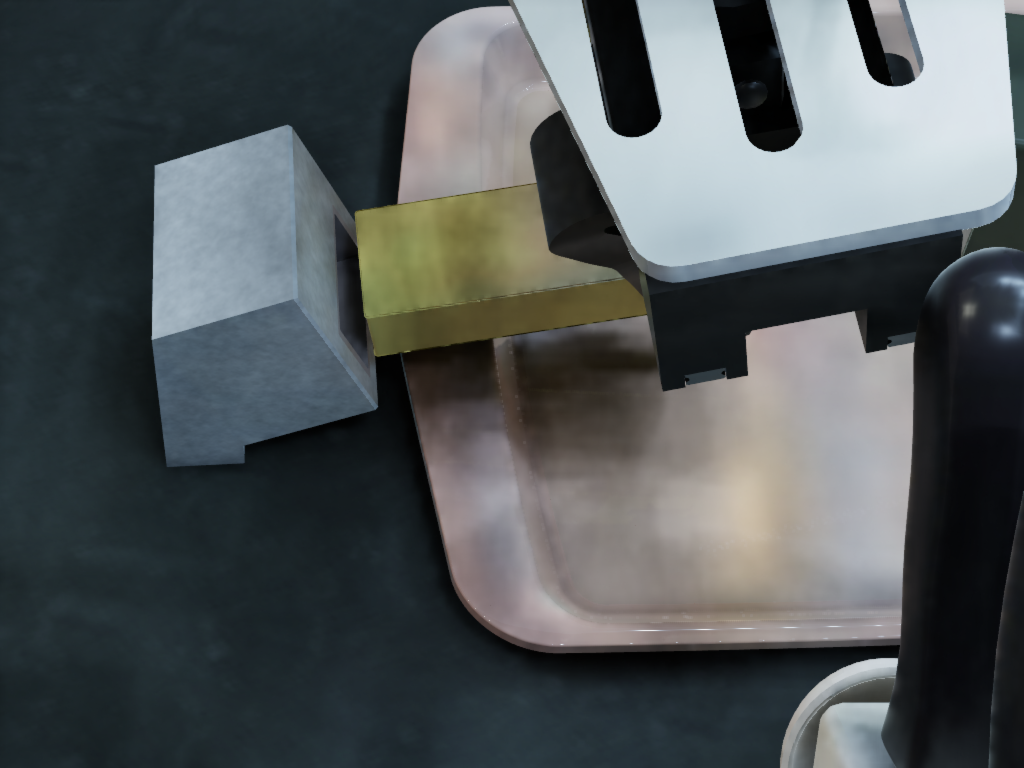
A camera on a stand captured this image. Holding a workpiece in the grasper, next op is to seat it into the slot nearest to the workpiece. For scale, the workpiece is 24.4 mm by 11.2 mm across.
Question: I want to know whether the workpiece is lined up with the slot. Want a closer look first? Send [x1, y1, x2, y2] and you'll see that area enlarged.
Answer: [260, 100, 580, 420]
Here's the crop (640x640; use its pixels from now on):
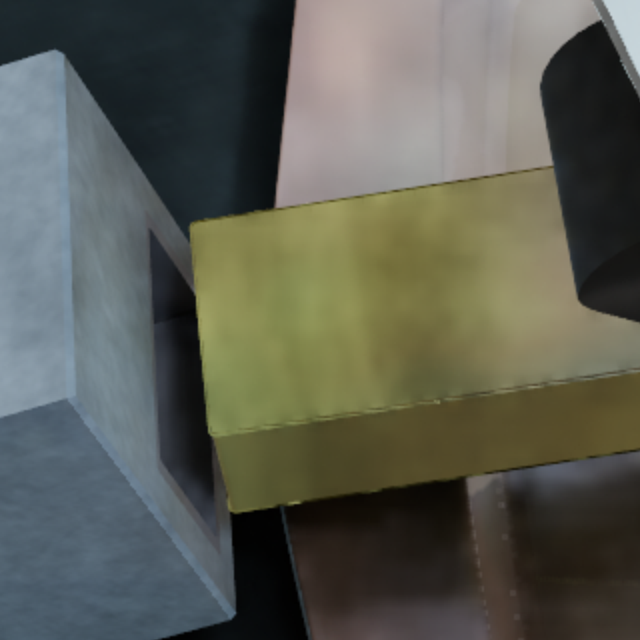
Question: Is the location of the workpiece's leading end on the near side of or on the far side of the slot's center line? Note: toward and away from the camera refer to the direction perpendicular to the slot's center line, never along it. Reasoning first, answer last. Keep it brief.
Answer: Leading end at (208, 366), slot at (182, 381)
Gap along the axis ≈ 3.3 mm
Pushed straight in, it lands at (173, 376)
Its miss has a component of 7.3 px to the near side
Scale that way ≈ 3.24 px/mm
Offset = 7.3 / 3.24 = 2.3 mm
=> Near side
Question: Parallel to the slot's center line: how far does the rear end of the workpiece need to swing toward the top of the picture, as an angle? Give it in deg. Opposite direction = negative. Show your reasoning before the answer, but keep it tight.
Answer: Leading end at (208, 366)
30 mm back along its center line: (549, 314)
If it were straight, that would be at (534, 273)
The difference has a component of 43.9 px toward the bottom of the picture
At about 11.64 px/mm, that's 43.9 / 11.64 = 3.8 mm
Its rear end leans asin(3.8 / 30) = 7° that way, so its leading end points toward the top of the picture
=> +7
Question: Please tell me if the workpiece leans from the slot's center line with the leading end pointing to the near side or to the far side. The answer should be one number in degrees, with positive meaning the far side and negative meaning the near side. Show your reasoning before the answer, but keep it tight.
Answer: If it were straight, the workpiece would be seen about 74° from end-on
It's seen about 86° from end-on
Its rear end leans 86 - 74 = 12° to the far side, so its leading end points to the near side
=> -12
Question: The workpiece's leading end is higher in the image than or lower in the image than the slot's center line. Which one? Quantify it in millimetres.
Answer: Higher, 0.6 mm
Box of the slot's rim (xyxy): [148, 225, 217, 538]
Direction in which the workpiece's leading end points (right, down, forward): [-0.99, 0.15, 0.01]
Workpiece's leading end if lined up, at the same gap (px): (217, 371)
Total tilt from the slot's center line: 14 degrees
